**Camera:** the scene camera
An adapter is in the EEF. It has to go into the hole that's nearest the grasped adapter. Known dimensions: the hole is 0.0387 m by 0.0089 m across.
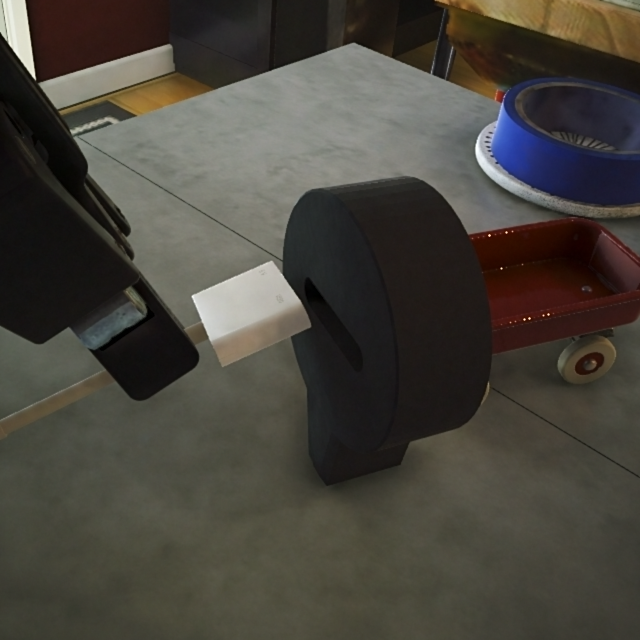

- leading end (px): (290, 291)
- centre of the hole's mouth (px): (331, 322)
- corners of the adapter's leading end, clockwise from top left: (270, 257), (304, 306), (314, 331), (279, 279)
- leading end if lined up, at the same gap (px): (310, 327)
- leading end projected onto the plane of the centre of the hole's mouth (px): (311, 287)
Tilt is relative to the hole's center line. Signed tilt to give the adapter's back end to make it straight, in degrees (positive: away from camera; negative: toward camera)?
-15°
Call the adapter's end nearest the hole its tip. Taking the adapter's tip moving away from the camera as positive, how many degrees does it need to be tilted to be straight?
15°
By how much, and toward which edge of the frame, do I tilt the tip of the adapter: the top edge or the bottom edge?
13° toward the bottom edge
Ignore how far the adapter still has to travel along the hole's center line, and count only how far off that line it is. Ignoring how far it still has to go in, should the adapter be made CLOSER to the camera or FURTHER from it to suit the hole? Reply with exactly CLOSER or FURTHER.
CLOSER
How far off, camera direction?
10 mm too far from the camera.
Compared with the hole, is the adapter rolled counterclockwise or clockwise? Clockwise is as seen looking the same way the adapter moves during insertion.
counterclockwise
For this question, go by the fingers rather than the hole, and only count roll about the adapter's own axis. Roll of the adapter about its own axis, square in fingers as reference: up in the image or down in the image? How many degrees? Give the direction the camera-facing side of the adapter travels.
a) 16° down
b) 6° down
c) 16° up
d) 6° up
d
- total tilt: 19°
